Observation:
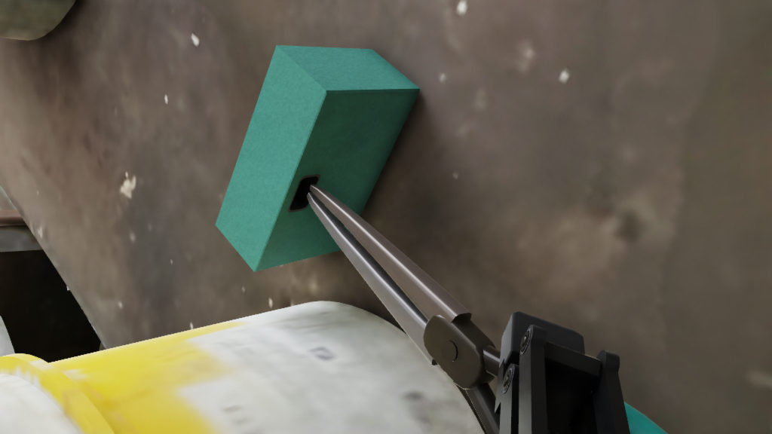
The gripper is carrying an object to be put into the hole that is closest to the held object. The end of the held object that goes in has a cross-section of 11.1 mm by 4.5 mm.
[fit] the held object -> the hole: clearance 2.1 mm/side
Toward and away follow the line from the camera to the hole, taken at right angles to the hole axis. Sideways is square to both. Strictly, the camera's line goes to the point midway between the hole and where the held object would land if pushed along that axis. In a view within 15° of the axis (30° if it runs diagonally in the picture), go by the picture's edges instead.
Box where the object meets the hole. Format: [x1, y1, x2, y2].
[210, 90, 380, 260]
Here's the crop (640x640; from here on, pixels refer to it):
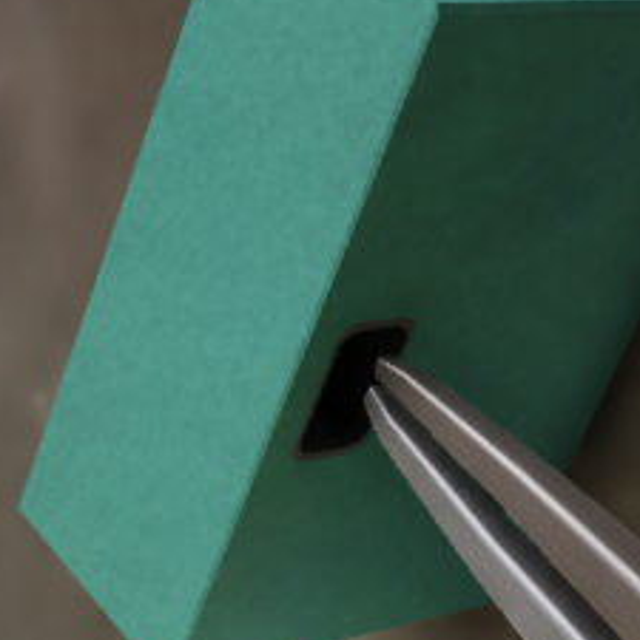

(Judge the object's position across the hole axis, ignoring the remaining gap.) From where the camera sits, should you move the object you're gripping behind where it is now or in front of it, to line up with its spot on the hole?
Behind

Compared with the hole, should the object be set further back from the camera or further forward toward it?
Further back

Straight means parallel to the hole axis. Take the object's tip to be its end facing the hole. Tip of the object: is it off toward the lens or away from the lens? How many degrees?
Away from the lens, 11.3°

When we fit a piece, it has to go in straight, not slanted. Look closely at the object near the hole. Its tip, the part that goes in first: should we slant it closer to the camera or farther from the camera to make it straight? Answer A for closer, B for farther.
A

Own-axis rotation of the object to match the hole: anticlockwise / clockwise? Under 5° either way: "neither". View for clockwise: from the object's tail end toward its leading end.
neither

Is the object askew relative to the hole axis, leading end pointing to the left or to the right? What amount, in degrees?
Right, 0.2°
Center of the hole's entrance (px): [353, 390]
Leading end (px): [379, 379]
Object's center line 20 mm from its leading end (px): [488, 493]
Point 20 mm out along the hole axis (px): [476, 518]
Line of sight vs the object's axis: 45.5°
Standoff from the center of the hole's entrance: 5 mm
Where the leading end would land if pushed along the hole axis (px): [351, 350]
